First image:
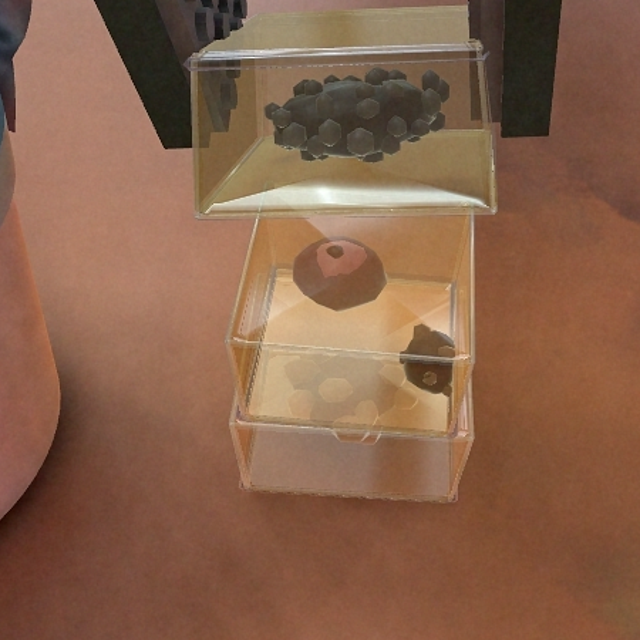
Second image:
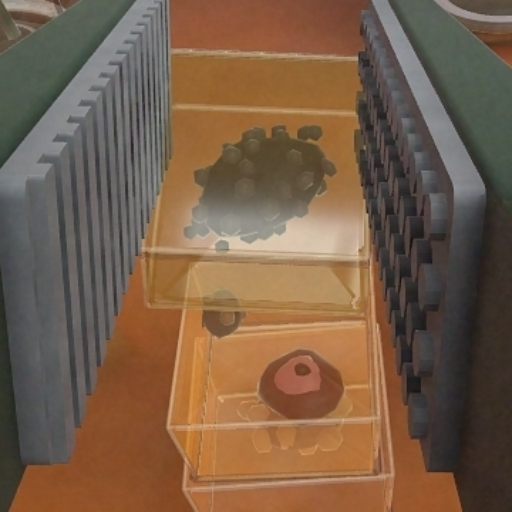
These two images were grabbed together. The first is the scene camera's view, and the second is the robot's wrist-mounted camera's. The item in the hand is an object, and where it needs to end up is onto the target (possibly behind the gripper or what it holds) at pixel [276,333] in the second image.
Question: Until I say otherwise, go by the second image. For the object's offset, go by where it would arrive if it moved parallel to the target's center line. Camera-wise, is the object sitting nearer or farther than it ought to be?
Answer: farther
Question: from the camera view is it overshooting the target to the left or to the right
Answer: to the right
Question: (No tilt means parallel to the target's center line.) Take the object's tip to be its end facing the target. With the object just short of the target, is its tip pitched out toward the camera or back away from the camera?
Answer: Back away from the camera
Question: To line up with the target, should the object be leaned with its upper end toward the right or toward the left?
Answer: Its upper end should be leaned toward the left.
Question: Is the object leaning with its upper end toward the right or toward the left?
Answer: Its upper end is leaning toward the right.
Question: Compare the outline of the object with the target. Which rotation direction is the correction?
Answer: Counterclockwise
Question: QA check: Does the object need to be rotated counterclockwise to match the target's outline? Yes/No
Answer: Yes
